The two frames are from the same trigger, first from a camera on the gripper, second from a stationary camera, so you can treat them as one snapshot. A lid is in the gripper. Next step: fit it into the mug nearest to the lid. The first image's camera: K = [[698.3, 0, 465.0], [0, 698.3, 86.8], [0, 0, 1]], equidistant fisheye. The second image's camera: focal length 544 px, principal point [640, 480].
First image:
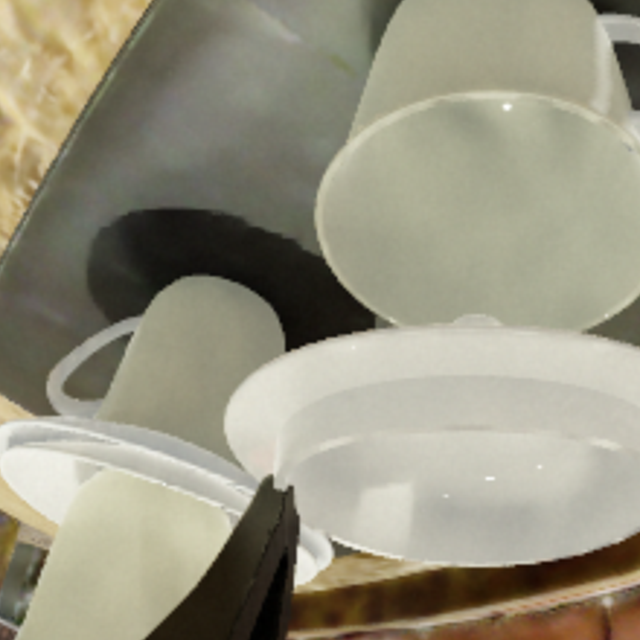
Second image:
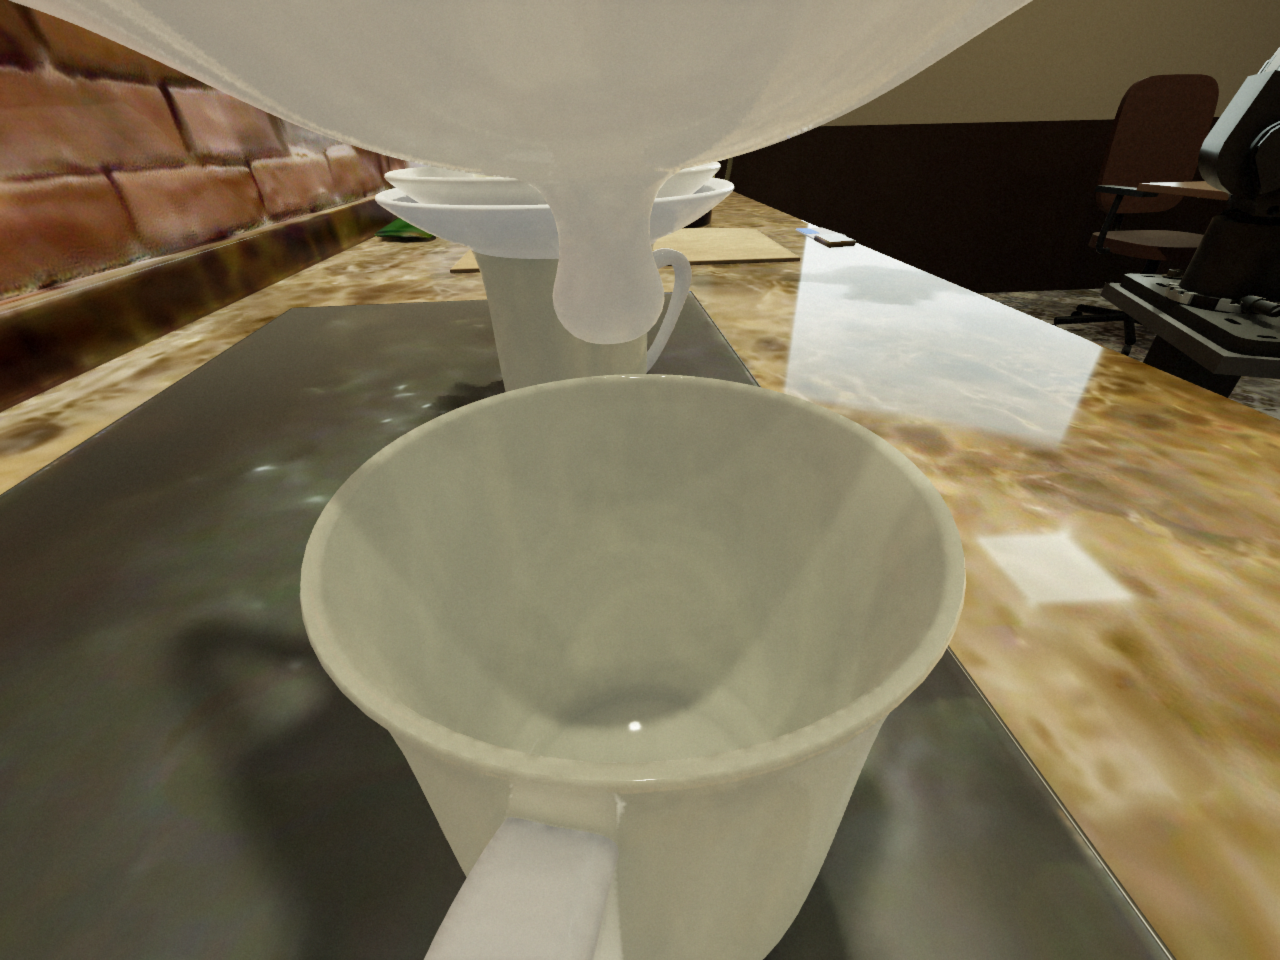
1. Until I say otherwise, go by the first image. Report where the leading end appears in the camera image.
[476, 323]

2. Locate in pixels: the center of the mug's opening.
[494, 243]

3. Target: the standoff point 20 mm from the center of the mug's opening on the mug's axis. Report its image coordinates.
[493, 307]

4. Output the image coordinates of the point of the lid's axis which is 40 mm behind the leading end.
[474, 483]

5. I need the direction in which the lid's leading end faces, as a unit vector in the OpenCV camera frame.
[0.02, -0.56, 0.83]

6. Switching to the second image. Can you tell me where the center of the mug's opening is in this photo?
[632, 484]

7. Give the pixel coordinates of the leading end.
[611, 338]

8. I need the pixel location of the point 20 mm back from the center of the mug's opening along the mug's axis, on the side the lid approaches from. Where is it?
[627, 353]

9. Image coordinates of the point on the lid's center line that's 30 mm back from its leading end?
[592, 67]

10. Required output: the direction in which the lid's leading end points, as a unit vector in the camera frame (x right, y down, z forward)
[0.04, 0.84, 0.55]

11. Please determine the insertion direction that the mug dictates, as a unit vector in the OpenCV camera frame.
[0.02, 0.84, 0.54]

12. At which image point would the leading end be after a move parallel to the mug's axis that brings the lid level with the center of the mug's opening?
[617, 461]

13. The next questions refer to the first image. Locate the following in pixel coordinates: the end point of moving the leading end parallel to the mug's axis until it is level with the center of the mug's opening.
[479, 260]

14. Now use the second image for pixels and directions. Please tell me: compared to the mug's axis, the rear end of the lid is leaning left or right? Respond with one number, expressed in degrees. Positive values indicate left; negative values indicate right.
1

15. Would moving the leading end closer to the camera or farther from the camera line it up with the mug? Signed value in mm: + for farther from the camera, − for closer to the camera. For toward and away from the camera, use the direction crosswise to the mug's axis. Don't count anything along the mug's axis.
-7.0

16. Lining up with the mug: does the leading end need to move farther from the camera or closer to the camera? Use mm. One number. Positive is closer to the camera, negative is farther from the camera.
7.0

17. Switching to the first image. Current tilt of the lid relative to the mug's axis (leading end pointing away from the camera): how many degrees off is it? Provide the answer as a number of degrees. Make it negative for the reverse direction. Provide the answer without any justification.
-1
